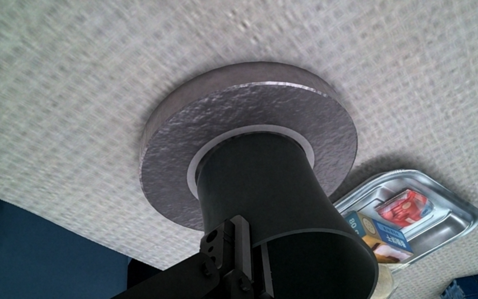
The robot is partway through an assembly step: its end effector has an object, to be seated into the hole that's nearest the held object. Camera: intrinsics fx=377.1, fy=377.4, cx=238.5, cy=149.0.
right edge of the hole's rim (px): (306, 159)
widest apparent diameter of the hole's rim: 114 px
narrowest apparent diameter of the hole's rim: 73 px
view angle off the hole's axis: 50°

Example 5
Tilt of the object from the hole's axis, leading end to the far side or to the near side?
far side

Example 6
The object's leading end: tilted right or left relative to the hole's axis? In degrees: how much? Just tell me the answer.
left, 4°

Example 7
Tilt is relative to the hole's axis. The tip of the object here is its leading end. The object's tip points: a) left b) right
a
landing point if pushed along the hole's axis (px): (251, 172)
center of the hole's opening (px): (251, 173)
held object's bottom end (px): (254, 181)
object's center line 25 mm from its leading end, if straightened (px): (261, 210)

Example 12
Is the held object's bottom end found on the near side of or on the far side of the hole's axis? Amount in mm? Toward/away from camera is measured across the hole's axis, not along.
near side, 1.2 mm

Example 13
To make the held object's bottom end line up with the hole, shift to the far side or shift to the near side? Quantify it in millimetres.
far side, 1.2 mm
